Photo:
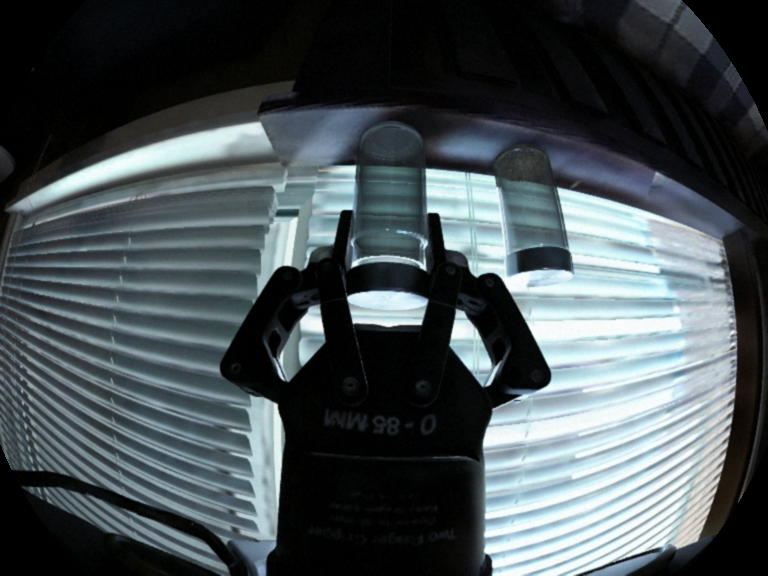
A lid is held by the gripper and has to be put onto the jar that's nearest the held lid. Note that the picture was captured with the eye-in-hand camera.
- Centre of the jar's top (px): (387, 267)
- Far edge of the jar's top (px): (387, 276)
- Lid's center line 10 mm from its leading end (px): (387, 294)
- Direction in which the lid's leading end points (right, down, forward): [0.04, -0.96, 0.27]
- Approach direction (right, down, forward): [0.04, -0.98, 0.21]
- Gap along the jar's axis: 0.5 cm
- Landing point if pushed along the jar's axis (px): (388, 267)
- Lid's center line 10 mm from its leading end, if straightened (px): (387, 295)

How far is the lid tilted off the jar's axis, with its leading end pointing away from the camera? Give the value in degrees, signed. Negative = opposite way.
4

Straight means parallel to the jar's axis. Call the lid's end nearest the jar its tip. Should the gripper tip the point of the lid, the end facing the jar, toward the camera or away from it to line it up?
Toward the camera
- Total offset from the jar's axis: 0.1 cm
